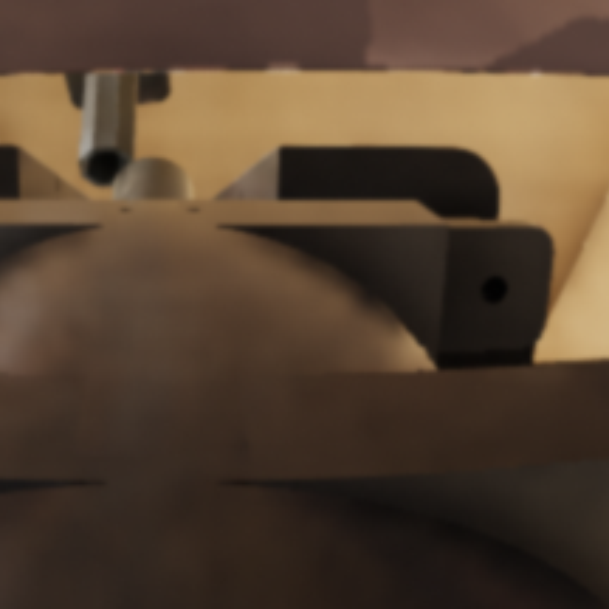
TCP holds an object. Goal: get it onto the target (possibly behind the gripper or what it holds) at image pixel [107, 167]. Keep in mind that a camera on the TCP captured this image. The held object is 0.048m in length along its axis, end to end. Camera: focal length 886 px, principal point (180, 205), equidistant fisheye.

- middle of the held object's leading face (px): (152, 191)
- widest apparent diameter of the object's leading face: 80 px
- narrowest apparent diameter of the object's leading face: 66 px
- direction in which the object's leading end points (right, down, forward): [-0.02, -0.56, 0.83]
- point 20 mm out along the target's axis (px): (104, 235)
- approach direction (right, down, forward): [-0.03, -0.72, 0.69]
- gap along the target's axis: 7.2 mm
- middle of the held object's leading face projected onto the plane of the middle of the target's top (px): (152, 168)

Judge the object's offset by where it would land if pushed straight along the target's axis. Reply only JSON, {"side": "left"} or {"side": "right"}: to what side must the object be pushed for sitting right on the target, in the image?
{"side": "left"}

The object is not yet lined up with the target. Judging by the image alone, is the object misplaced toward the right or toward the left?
Toward the right

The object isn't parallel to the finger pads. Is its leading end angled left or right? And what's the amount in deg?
Unclear from this view: probably between 46° left and 24° right. I'd look again from closer, or from another side.

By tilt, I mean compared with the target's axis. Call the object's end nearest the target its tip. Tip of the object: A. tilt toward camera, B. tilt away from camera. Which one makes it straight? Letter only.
A

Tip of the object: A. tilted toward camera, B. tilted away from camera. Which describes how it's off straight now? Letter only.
B
